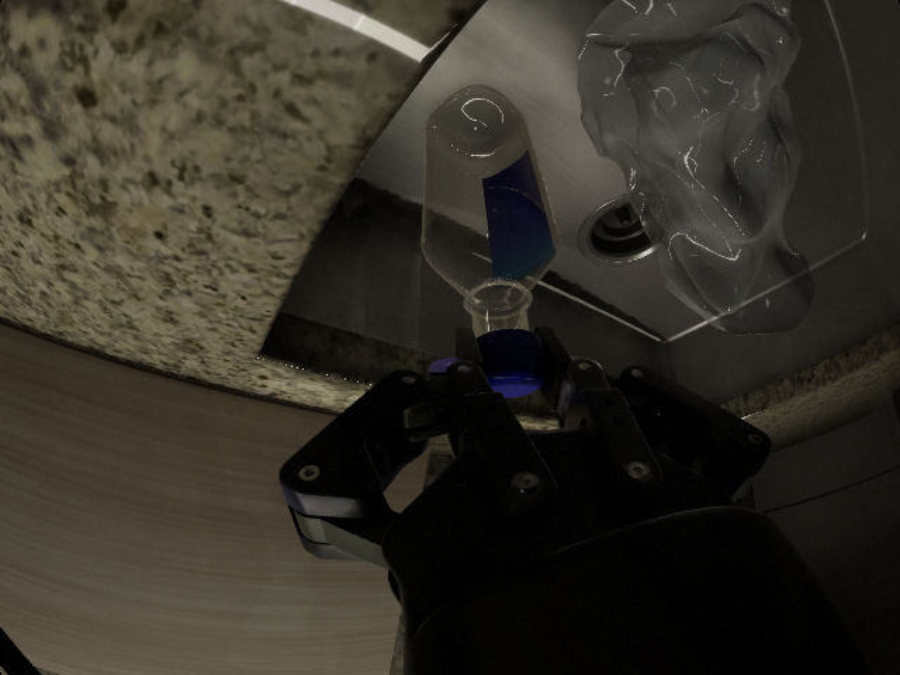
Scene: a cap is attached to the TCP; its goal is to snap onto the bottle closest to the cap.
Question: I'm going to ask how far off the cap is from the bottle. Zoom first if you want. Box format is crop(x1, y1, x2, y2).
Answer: crop(420, 250, 570, 400)
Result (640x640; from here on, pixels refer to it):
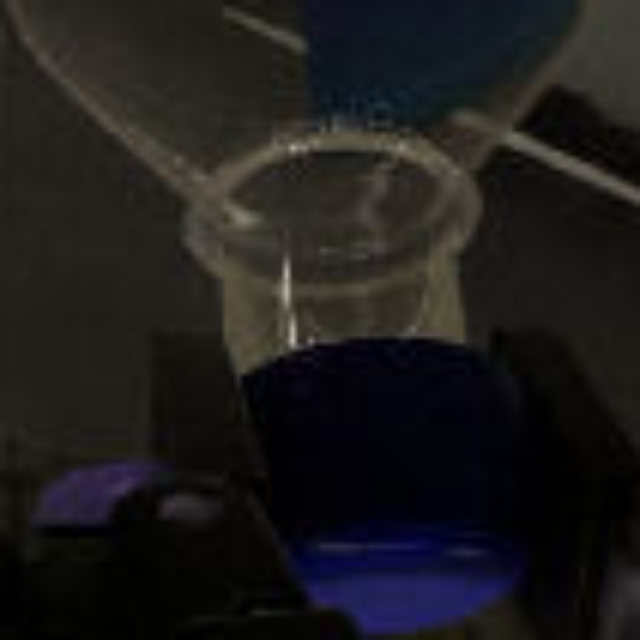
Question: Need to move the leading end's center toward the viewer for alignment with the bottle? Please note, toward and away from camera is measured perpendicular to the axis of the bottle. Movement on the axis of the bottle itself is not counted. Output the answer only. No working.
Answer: no
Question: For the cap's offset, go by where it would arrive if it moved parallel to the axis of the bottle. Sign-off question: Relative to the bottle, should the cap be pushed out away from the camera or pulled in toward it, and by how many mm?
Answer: Out away from the camera, 5.4 mm
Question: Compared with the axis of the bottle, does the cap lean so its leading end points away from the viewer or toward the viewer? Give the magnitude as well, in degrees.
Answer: toward, 1°
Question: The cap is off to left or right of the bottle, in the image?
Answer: Right
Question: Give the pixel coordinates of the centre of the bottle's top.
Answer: [349, 393]
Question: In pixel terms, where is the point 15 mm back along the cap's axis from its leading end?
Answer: [379, 547]
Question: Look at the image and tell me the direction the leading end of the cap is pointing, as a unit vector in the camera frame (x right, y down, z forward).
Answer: [-0.03, -0.89, 0.45]
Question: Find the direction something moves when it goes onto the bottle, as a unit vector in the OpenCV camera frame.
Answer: [-0.02, -0.89, 0.46]
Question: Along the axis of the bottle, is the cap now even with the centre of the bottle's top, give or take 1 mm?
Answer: no
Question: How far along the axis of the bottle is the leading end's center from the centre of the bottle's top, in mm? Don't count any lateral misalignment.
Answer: 4.3 mm
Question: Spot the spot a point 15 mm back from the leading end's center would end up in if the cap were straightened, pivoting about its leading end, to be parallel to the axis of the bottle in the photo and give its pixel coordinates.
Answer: [378, 547]
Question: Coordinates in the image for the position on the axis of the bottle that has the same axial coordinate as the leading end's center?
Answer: [353, 430]
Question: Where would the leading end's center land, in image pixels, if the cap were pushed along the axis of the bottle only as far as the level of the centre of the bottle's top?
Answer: [362, 367]
